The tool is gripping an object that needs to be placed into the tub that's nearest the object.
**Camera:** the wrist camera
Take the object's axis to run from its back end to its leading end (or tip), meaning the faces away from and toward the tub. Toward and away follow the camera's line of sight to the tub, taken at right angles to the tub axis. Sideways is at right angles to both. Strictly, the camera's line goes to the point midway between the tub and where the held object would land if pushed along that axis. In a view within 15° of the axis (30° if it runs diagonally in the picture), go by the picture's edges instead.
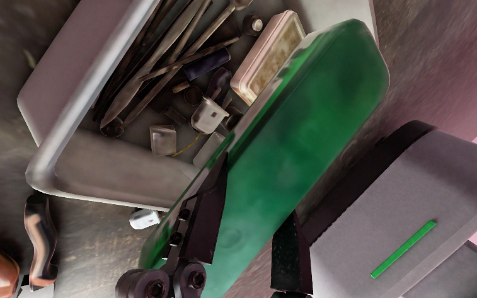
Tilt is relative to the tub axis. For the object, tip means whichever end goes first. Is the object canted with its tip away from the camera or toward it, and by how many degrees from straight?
Tip away from the camera, 18.1°

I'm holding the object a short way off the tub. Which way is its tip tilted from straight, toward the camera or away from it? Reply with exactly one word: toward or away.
away

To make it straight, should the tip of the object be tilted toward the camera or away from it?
The tip should be tilted 18.1° toward the camera.

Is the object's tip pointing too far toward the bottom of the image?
Yes

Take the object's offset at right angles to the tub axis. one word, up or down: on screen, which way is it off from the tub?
down

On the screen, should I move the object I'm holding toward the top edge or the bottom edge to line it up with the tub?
top
